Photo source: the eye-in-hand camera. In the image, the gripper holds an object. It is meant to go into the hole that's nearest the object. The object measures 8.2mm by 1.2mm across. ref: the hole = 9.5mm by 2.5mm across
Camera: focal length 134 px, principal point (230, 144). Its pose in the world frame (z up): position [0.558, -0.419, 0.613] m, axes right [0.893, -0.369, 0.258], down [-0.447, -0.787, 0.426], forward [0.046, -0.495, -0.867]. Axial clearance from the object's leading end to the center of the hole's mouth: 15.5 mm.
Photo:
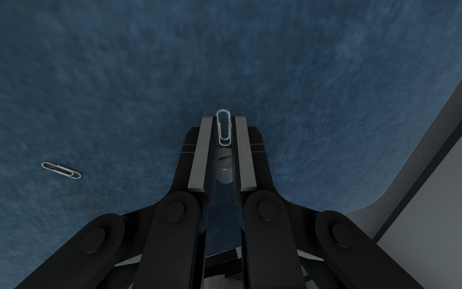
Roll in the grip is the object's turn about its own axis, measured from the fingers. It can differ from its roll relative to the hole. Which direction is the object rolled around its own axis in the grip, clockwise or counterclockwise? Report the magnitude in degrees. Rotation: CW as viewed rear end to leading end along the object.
Counterclockwise, 1°

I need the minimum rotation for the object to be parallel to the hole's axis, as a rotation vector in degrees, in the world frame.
[0, -1, 1]

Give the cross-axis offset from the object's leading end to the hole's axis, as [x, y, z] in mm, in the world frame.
[-0.8, 0.5, -0.5]

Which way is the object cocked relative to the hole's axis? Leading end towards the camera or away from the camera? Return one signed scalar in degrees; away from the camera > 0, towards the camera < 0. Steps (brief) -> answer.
If it were straight, the object would be seen about 36° from end-on
It's seen about 37° from end-on
Its rear end leans 37 - 36 = 1° away from the camera, so its leading end points towards the camera
Answer: -1

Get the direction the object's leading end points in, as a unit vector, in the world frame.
[-0.25, -0.87, -0.43]

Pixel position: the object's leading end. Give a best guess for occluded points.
(225, 145)

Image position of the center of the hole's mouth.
(224, 157)

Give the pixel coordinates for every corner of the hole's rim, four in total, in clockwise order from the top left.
(217, 158), (230, 154), (231, 157), (218, 160)

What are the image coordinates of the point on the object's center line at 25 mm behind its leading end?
(224, 115)

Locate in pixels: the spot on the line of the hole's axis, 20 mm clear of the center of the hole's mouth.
(223, 140)

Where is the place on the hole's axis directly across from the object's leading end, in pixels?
(223, 145)

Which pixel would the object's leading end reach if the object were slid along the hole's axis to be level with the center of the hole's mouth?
(225, 158)
